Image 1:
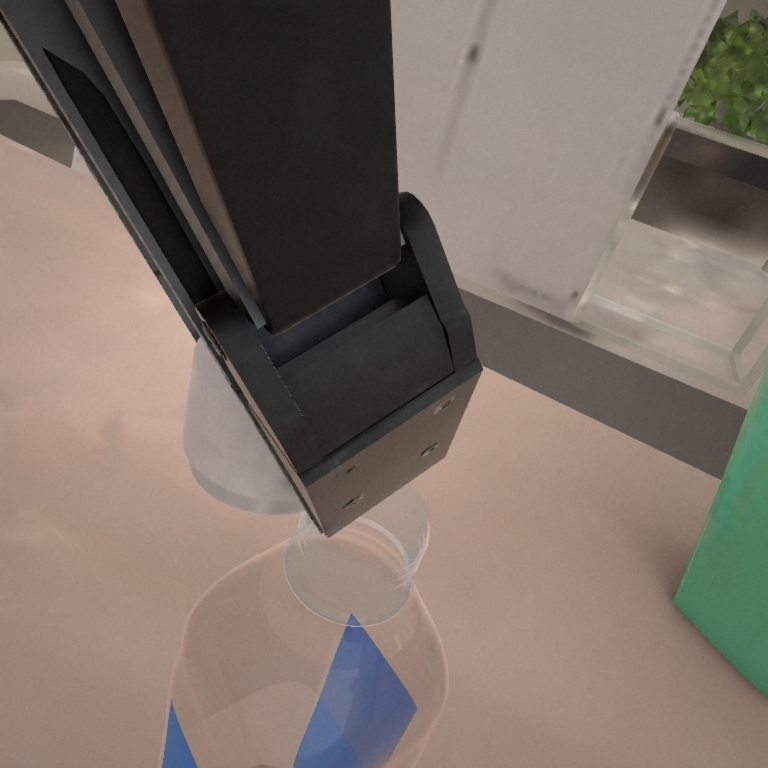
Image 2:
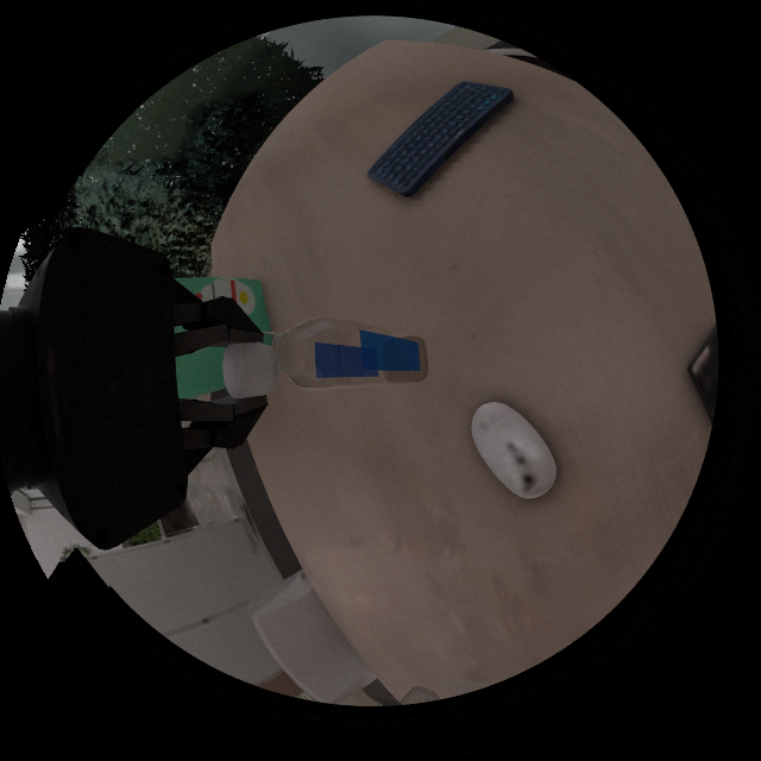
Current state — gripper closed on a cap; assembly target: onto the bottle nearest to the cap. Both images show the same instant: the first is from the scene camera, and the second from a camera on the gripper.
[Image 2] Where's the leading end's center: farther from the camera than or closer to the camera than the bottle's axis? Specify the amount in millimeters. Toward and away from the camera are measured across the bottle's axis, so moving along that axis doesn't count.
closer, 19 mm

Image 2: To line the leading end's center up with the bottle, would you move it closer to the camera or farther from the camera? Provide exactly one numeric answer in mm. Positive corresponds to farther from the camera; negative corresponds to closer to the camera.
19

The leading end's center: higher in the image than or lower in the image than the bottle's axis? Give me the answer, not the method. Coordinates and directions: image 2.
lower

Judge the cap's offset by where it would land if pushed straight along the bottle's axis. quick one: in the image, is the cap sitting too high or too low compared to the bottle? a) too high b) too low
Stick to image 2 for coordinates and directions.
b

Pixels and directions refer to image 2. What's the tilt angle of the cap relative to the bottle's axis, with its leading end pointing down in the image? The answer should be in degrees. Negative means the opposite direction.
-5

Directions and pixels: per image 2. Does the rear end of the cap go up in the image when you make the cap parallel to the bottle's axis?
yes

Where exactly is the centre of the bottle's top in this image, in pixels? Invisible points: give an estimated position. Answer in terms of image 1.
[368, 514]

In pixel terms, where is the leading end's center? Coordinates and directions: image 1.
[266, 464]

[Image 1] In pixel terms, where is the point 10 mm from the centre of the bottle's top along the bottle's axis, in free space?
[381, 479]

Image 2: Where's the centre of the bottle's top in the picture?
[262, 350]

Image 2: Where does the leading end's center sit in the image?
[266, 368]

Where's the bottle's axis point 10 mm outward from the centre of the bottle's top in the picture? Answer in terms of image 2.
[249, 350]

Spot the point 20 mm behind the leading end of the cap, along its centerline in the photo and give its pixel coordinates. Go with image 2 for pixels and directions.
[237, 370]

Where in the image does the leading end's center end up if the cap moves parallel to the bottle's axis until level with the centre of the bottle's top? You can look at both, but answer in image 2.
[276, 368]

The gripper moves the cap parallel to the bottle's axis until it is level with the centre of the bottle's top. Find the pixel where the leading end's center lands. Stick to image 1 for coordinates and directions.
[260, 491]

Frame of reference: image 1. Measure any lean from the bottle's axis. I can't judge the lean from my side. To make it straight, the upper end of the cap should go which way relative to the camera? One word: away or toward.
toward

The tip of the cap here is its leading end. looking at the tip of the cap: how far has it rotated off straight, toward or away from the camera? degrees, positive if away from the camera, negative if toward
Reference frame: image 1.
-5°

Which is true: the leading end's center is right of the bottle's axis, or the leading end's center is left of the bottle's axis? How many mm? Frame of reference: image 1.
left, 22 mm
